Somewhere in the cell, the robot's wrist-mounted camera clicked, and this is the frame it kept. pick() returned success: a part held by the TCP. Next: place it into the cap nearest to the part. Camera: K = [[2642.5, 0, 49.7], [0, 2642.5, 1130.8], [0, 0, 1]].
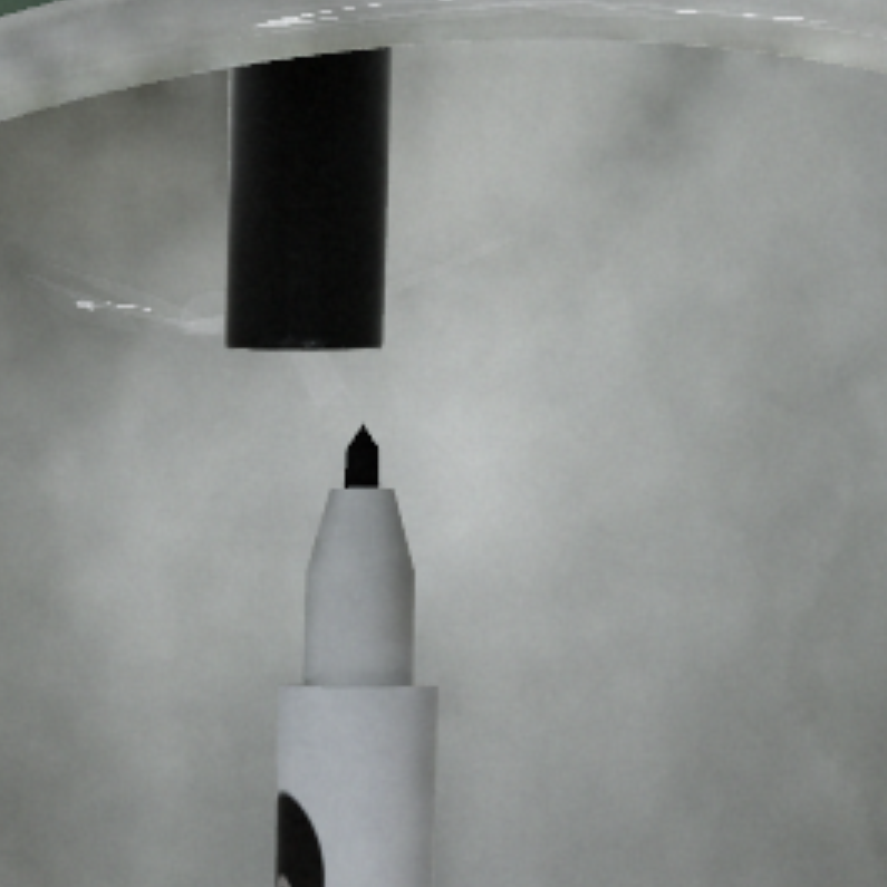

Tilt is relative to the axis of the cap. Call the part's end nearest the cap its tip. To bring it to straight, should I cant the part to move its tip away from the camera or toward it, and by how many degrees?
Tip toward the camera, 5°
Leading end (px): (363, 422)
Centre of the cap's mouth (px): (303, 349)
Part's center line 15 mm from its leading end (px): (358, 669)
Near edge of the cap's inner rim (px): (303, 348)
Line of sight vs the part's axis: 86°
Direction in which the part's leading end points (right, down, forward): [0.00, -0.98, -0.19]
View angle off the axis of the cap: 89°
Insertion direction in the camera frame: [0.00, -0.96, -0.27]
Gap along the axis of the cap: 0.4 cm
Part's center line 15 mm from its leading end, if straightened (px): (355, 668)
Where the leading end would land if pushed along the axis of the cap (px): (365, 347)
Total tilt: 5°
